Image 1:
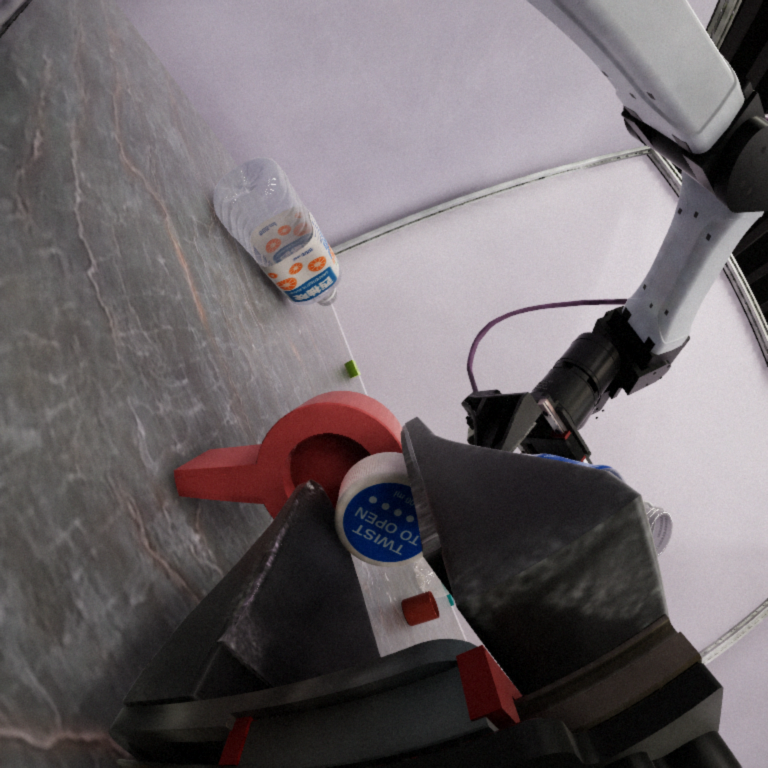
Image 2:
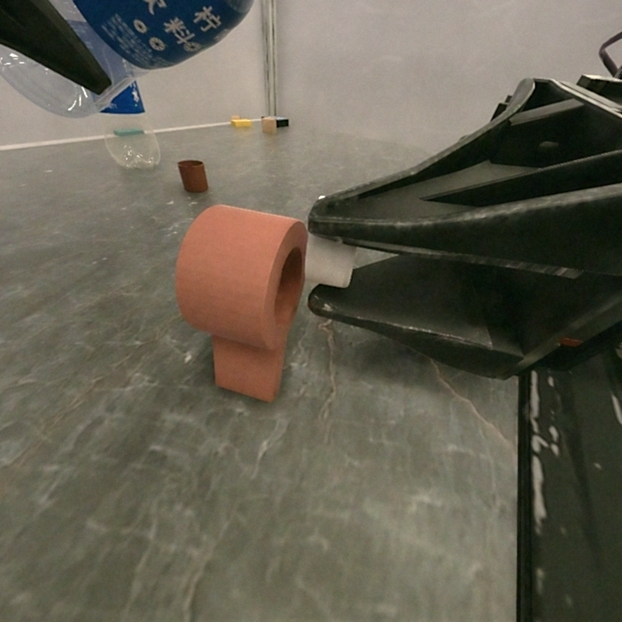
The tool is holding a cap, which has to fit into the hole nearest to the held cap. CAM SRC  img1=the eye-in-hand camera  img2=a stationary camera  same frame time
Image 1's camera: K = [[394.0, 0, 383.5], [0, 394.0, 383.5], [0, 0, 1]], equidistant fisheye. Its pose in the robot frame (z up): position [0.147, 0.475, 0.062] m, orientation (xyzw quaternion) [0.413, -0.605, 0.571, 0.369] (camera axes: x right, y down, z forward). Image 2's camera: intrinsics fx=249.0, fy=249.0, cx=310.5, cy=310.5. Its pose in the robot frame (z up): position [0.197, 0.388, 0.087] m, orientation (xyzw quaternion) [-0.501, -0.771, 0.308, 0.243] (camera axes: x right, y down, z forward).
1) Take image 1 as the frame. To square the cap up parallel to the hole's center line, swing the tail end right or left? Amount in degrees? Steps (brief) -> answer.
Leading end at (389, 499)
10 mm back along its center line: (389, 514)
If it were straight, that would be at (389, 512)
The difference has a component of 1.2 px right
At about 3.58 px/mm, that's 1.2 / 3.58 = 0.3 mm
Its tail end leans asin(0.3 / 10) = 2° that way, so its leading end points left
So: 2° left
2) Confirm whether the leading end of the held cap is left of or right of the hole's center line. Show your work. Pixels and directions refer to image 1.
Leading end at (389, 499), hole at (330, 481)
Gap along the axis ≈ 6.0 mm
Pushed straight in, it lands at (390, 492)
Its miss has a component of 60.5 px right
Scale that way ≈ 3.17 px/mm
Offset = 60.5 / 3.17 = 19.1 mm
So: Right
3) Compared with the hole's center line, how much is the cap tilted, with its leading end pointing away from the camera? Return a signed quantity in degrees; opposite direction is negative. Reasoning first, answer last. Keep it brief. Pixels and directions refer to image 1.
If it were straight, the cap would be seen about 23° from end-on
It's seen about 26° from end-on
Its tail end leans 26 - 23 = 3° away from the camera, so its leading end points towards the camera
So: -3
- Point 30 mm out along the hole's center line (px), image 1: (310, 522)
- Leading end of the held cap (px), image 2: (314, 240)
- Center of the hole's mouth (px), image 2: (289, 287)
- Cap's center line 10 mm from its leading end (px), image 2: (341, 245)
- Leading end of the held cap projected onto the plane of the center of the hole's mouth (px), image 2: (299, 237)
